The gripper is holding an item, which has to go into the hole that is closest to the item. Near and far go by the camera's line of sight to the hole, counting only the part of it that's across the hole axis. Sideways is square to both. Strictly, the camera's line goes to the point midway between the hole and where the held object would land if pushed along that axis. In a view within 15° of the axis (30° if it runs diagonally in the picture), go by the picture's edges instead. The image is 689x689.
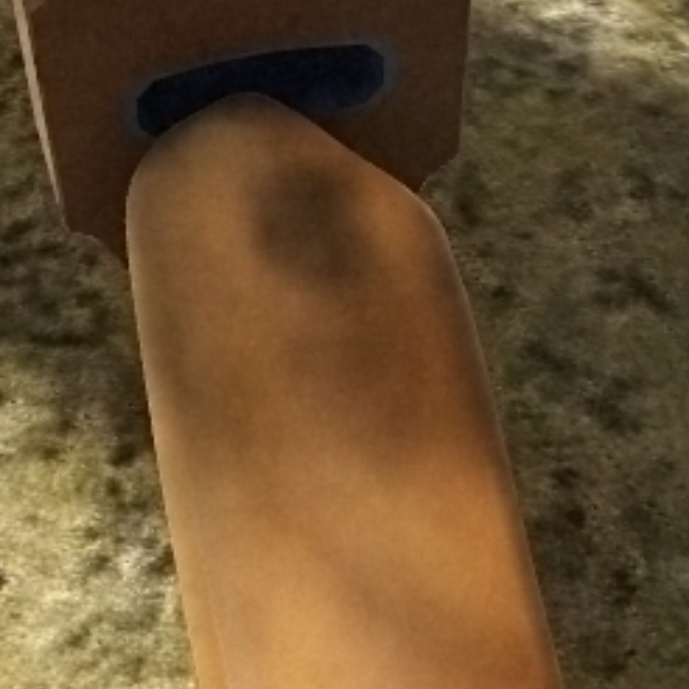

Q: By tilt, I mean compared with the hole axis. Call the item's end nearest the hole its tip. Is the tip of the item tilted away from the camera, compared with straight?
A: Yes

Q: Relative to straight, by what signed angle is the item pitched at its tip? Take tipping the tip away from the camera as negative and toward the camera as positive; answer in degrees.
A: -6.5°

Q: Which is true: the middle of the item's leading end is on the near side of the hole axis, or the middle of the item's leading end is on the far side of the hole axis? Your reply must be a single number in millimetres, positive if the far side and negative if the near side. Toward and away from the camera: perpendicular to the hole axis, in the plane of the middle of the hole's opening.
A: 2.3

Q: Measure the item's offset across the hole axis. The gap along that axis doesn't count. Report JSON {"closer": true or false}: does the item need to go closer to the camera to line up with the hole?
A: {"closer": true}
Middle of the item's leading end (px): [240, 125]
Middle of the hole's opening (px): [262, 90]
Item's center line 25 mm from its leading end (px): [266, 233]
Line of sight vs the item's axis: 29.5 degrees
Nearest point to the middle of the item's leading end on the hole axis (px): [264, 96]
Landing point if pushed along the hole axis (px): [238, 120]
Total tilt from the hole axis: 8.2 degrees
